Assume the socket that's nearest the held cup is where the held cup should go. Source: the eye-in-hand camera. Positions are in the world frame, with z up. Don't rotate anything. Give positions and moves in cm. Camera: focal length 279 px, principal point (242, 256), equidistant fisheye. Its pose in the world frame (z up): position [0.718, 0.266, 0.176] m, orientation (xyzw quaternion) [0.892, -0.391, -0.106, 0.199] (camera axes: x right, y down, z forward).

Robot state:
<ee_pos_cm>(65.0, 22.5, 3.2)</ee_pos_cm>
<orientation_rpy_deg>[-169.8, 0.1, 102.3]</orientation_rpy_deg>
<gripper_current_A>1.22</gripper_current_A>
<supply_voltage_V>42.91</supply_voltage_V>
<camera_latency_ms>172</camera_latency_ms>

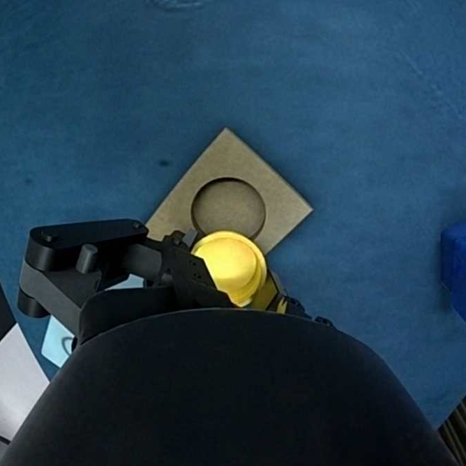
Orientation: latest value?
[-169.8, 0.1, 102.3]
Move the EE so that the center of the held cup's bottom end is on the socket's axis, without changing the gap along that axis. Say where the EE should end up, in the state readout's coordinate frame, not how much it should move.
(67.3, 24.3, 3.2)
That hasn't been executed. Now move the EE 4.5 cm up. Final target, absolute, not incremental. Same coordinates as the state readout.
(65.0, 22.5, 7.7)
